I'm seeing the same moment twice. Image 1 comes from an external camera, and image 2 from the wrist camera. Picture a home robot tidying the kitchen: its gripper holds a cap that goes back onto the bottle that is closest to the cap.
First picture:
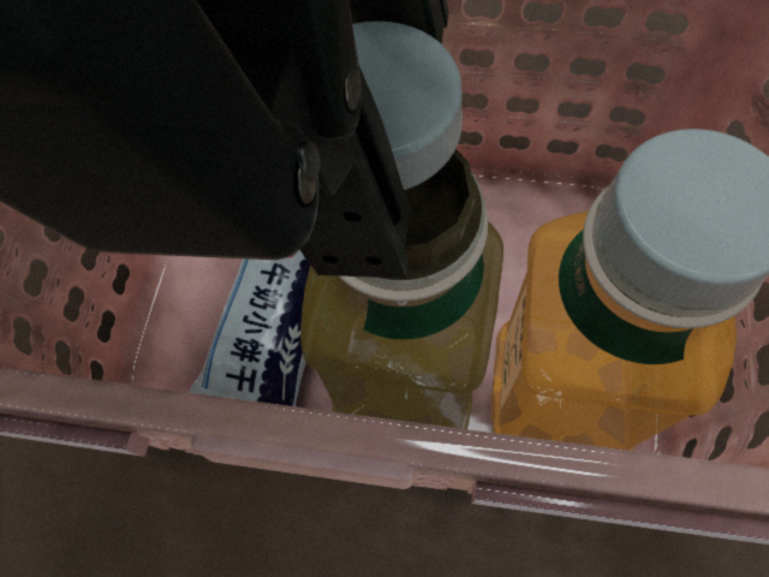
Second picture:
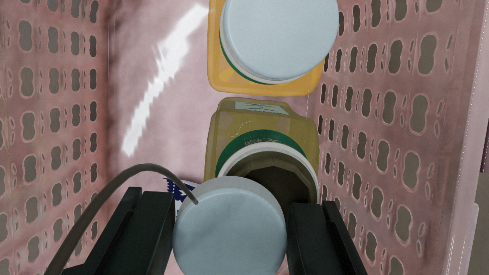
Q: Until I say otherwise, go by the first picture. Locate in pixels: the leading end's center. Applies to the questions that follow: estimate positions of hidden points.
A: (376, 123)
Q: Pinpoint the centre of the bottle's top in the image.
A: (400, 186)
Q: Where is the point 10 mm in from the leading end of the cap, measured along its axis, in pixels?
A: (373, 93)
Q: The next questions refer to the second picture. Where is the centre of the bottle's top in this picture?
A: (270, 206)
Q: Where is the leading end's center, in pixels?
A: (230, 227)
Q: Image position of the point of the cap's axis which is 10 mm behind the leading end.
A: (229, 240)
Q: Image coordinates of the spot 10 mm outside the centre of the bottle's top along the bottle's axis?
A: (273, 217)
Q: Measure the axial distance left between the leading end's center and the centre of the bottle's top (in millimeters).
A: 3.2 mm
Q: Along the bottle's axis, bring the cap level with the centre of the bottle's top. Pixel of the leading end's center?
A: (230, 224)
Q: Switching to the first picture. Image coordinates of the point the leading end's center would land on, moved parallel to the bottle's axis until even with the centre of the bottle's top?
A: (377, 132)
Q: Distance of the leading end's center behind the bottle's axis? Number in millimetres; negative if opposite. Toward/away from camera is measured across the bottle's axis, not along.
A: 15.3
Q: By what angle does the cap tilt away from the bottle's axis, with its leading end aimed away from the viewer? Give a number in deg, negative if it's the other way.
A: -1
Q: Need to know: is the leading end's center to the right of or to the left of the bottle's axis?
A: Left
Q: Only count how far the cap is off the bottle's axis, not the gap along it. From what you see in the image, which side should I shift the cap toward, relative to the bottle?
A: The right
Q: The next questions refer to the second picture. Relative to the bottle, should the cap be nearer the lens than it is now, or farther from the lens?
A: Nearer
